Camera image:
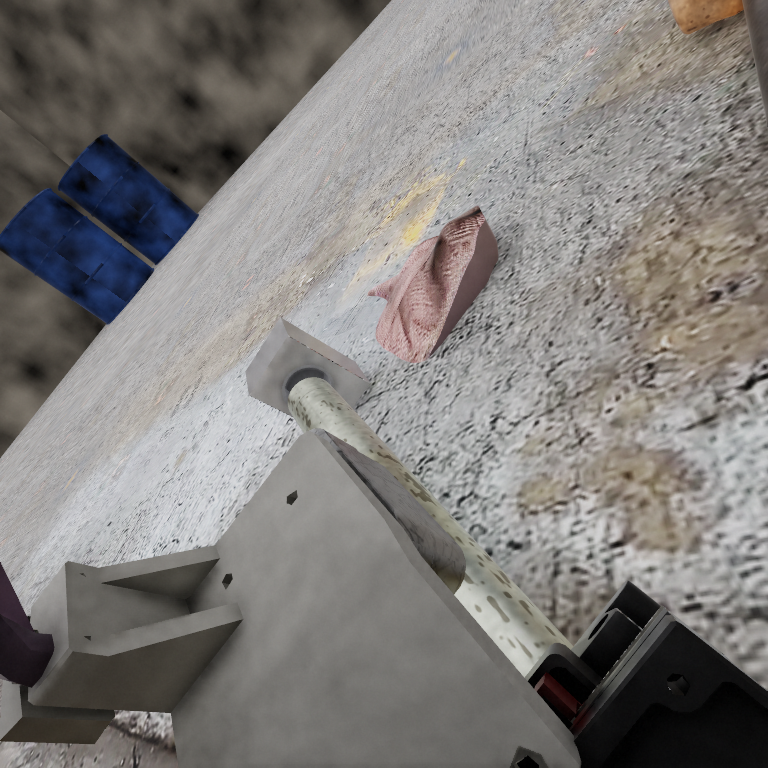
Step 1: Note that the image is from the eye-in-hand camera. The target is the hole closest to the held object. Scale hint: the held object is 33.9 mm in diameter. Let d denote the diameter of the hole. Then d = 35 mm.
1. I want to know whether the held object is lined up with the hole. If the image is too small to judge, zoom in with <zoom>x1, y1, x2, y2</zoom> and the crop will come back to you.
<zoom>240, 340, 360, 460</zoom>
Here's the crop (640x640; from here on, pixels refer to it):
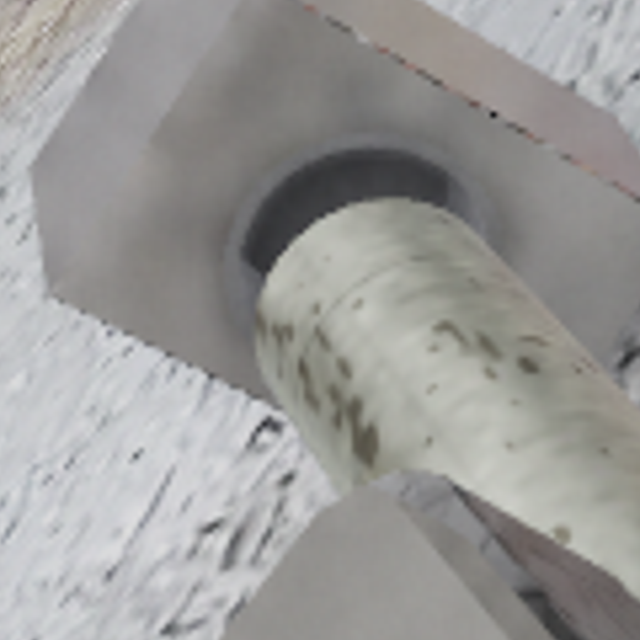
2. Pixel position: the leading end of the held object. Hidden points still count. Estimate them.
(381, 320)
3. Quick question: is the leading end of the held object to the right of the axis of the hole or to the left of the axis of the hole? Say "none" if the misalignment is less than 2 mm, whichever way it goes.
none
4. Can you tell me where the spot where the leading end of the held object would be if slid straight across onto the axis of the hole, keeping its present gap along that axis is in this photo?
(396, 338)
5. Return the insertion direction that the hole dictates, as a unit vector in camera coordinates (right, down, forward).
[-0.29, -0.38, 0.88]
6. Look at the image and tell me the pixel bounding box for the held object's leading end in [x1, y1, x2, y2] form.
[254, 198, 503, 438]
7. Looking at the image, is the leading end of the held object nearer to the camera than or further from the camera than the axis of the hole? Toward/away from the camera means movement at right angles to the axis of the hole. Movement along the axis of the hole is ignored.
nearer
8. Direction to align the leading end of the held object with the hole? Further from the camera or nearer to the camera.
further
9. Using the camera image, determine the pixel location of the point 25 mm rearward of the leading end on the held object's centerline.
(437, 392)
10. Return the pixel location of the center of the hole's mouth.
(365, 264)
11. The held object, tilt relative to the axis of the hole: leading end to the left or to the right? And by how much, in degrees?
7.0° left
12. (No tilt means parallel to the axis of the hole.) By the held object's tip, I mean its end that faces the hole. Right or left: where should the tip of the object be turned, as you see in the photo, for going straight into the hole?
right
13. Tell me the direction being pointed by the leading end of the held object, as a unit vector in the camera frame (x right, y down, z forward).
[-0.40, -0.33, 0.85]
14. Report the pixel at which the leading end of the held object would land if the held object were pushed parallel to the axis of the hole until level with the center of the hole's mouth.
(351, 246)
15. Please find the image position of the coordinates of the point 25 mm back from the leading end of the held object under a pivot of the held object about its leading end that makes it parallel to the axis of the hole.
(414, 402)
